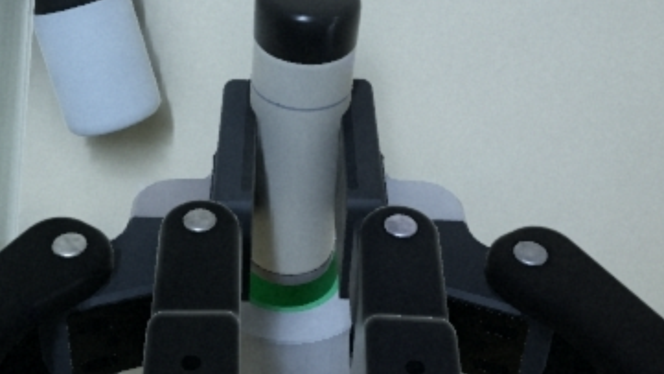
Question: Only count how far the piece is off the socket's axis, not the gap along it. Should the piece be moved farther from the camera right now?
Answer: Yes
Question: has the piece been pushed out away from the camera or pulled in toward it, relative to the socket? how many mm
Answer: pulled in toward the camera, 4.5 mm
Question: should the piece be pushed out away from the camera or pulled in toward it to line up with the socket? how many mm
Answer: pushed out away from the camera, 4.5 mm
